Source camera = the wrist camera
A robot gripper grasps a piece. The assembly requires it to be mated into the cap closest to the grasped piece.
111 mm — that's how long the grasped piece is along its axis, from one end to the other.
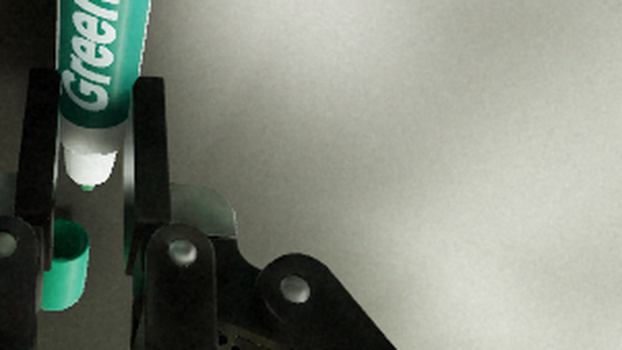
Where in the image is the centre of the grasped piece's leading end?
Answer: (86, 186)
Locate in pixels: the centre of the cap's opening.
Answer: (60, 239)
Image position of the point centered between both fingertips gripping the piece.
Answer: (94, 100)
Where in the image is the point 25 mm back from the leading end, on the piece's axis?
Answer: (93, 117)
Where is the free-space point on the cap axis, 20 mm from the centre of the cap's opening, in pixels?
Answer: (64, 192)
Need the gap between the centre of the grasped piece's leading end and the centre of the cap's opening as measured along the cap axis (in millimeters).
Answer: 26.7
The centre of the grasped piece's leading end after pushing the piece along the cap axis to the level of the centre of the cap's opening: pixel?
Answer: (79, 250)
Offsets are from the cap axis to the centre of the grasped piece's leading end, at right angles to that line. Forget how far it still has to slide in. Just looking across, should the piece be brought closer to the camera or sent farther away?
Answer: farther away
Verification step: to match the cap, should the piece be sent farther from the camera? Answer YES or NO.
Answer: YES
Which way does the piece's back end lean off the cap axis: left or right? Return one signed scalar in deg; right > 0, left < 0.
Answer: -1
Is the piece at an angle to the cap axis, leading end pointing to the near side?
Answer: No
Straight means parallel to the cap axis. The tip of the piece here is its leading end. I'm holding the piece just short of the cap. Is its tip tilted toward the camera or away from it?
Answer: Away from the camera.
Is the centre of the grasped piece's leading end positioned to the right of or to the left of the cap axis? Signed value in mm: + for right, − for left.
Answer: 5.6
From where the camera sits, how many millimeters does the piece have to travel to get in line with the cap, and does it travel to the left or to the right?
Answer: 5.6 mm, to the left
